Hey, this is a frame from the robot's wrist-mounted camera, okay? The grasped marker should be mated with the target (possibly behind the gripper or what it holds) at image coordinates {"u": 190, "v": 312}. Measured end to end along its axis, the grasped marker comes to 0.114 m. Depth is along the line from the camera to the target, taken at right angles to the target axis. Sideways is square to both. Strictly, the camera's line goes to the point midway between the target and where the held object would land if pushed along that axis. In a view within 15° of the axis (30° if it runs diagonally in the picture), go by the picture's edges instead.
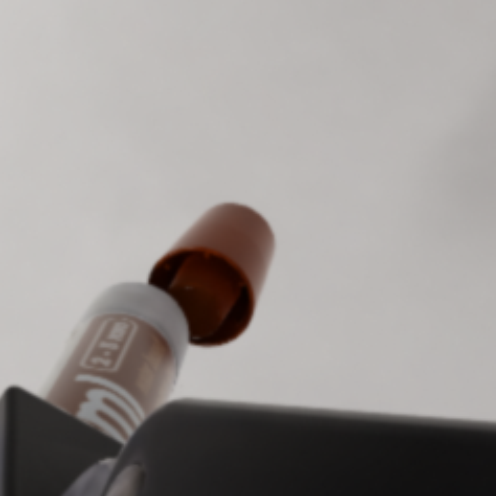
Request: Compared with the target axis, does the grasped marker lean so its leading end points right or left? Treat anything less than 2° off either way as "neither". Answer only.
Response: left
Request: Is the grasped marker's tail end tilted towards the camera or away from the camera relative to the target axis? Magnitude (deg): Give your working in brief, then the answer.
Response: Leading end at (134, 333)
30 mm back along its center line: (103, 398)
If it were straight, that would be at (70, 431)
The difference has a component of 41.5 px towards the camera
At about 5.66 px/mm, that's 41.5 / 5.66 = 7.3 mm
Its tail end leans asin(7.3 / 30) = 14° that way, so its leading end points away from the camera
Answer: 14° towards
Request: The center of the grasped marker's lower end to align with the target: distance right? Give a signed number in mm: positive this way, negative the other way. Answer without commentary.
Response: 5.7
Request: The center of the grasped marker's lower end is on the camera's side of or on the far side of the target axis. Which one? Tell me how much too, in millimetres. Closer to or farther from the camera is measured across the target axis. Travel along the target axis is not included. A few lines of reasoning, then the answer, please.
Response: Leading end at (134, 333), target at (190, 312)
Gap along the axis ≈ 3.7 mm
Pushed straight on, it lands at (141, 323)
Its miss has a component of 35.6 px away from the camera
Scale that way ≈ 5.26 px/mm
Offset = 35.6 / 5.26 = 6.8 mm
Answer: 6.8 mm to the far side
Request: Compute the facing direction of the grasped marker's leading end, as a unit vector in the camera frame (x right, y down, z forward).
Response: [0.14, -0.28, 0.95]
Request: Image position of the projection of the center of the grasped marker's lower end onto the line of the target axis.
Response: (184, 322)
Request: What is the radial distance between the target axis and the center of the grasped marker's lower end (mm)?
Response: 8.9
